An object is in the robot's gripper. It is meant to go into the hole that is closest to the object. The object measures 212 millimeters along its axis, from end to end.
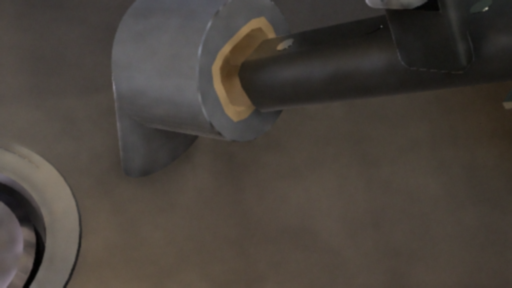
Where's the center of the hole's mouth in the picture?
x=249, y=68
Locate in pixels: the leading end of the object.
x=265, y=74
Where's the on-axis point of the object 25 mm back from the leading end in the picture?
x=314, y=66
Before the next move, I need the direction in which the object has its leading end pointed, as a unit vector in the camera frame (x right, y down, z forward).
[-0.66, 0.06, 0.75]
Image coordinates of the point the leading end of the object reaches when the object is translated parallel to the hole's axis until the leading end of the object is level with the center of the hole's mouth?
x=255, y=73
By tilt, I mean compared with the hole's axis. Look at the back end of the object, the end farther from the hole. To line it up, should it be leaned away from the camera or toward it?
Away
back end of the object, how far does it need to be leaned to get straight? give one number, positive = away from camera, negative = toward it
+9°
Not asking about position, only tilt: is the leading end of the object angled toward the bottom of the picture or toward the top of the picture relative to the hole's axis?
down
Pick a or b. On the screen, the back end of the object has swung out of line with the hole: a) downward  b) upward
b
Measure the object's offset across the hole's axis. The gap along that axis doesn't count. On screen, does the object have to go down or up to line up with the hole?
Up
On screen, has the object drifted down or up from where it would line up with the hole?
Down
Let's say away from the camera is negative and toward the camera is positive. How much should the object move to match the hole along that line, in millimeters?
+4 mm
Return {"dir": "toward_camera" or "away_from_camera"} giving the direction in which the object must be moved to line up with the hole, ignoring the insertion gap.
{"dir": "toward_camera"}
